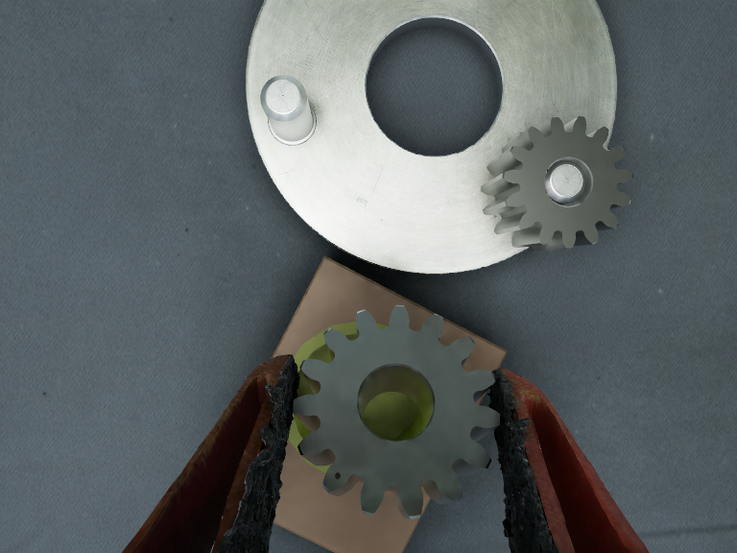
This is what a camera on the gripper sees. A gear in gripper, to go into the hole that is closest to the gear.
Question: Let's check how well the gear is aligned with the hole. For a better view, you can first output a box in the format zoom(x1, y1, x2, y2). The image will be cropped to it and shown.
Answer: zoom(240, 190, 570, 520)
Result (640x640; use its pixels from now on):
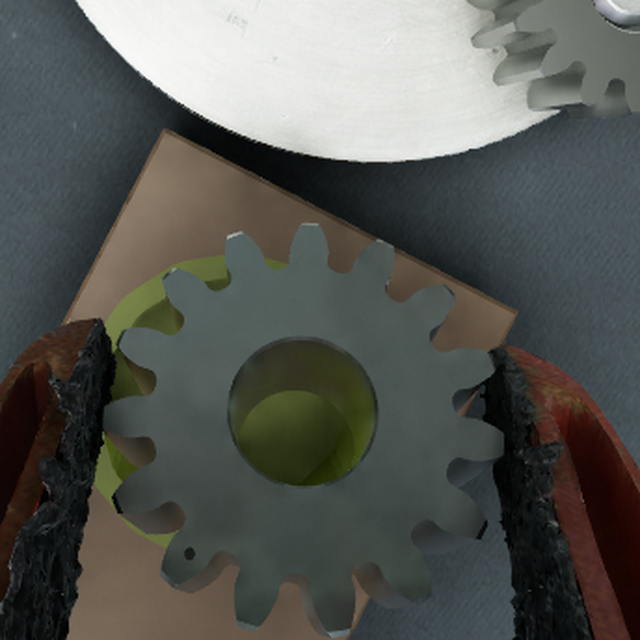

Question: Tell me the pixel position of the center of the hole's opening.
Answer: (233, 409)

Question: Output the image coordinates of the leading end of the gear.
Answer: (295, 449)

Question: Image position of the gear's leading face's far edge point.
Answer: (336, 630)

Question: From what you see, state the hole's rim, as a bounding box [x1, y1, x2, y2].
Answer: [101, 278, 363, 539]

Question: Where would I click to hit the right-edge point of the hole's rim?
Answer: (363, 382)

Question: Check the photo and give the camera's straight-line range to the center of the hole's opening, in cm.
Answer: 16.4 cm

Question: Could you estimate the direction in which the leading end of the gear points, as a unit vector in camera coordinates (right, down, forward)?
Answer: [0.02, 0.44, 0.90]

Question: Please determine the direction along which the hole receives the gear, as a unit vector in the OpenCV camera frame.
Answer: [-0.05, -0.02, 1.00]

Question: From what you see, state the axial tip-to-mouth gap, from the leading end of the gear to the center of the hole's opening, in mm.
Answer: 40.9 mm

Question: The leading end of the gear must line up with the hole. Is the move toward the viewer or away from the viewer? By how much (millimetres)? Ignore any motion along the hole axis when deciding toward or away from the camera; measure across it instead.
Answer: away, 4.9 mm

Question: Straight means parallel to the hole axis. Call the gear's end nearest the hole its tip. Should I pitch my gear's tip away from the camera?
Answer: No.

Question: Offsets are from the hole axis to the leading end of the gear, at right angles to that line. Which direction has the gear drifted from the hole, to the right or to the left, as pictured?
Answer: It has drifted to the right.

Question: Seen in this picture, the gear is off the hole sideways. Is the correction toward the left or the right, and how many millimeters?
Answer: Toward the left, 7.8 mm

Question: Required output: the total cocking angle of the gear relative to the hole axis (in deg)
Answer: 28°
